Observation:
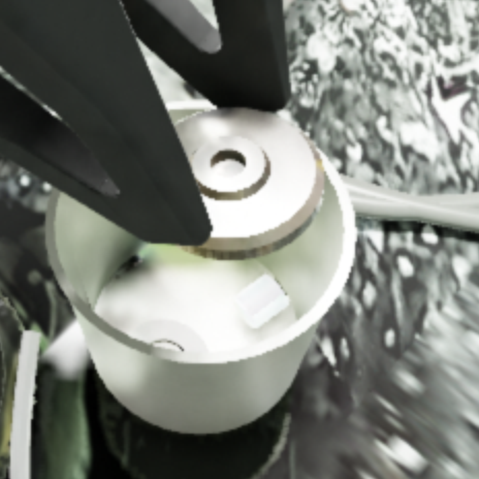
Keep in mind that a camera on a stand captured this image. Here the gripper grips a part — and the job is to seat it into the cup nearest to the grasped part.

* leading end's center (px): [229, 187]
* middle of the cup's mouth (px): [194, 216]
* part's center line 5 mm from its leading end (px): [228, 170]
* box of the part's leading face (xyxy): [142, 121, 323, 263]
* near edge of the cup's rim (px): [186, 352]
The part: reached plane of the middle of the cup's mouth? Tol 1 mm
no
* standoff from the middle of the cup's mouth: 16.1 mm
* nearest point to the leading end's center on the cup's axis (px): [195, 169]
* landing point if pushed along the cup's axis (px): [225, 234]
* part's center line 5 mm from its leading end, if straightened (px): [231, 171]
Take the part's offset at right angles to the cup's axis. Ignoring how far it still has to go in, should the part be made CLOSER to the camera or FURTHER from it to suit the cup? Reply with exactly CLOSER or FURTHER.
FURTHER
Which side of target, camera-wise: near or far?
Near.
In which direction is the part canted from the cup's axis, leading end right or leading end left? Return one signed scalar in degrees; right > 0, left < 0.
5.0
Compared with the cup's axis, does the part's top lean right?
no
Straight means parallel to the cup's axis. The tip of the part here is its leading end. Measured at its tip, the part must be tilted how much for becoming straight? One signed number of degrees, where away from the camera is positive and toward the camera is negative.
+2.7°
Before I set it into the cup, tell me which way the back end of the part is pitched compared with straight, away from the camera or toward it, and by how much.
Away from the camera by 2.7°
